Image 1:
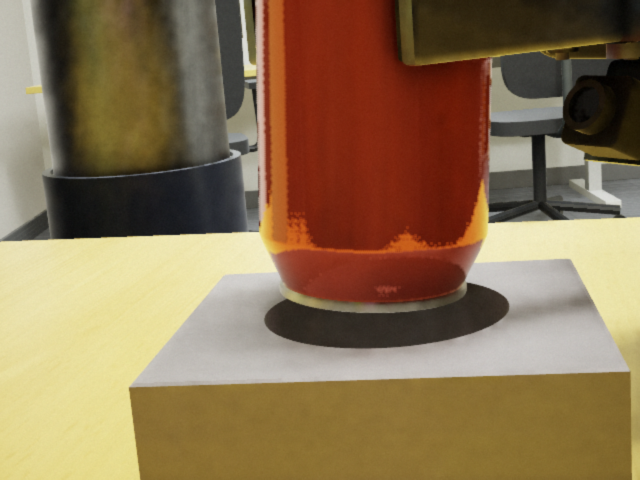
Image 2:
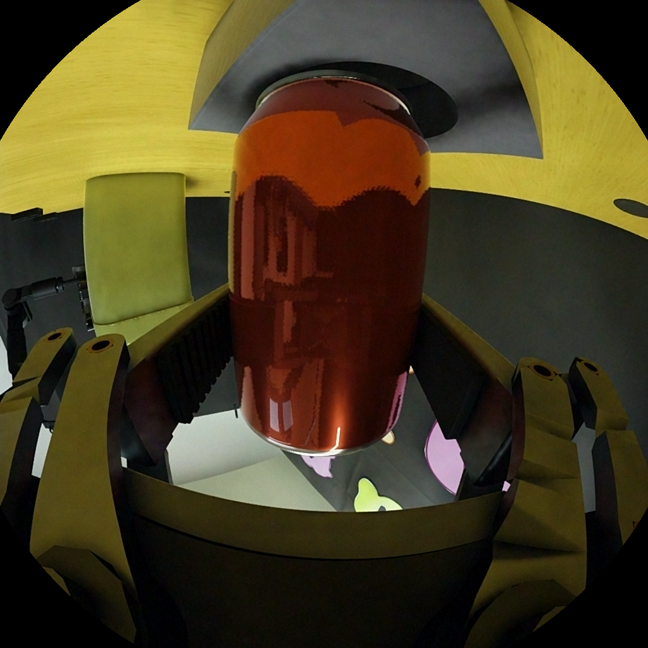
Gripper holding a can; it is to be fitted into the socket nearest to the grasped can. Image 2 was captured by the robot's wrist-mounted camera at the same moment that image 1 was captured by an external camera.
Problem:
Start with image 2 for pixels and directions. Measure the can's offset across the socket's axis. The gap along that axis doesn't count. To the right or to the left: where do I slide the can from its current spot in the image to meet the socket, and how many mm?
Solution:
To the right, 10.2 mm
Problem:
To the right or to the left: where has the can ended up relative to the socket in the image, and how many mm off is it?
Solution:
To the left, 10.2 mm
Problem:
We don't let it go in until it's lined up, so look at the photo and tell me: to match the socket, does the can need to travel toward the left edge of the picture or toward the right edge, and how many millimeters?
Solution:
Toward the right edge, 10.2 mm
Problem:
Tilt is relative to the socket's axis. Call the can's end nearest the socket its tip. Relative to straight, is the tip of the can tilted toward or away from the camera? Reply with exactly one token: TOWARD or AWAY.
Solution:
AWAY
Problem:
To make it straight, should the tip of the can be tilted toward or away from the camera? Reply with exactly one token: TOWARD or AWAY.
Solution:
TOWARD
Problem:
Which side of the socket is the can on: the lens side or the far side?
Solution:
the lens side
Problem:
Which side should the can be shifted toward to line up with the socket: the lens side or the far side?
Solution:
the far side
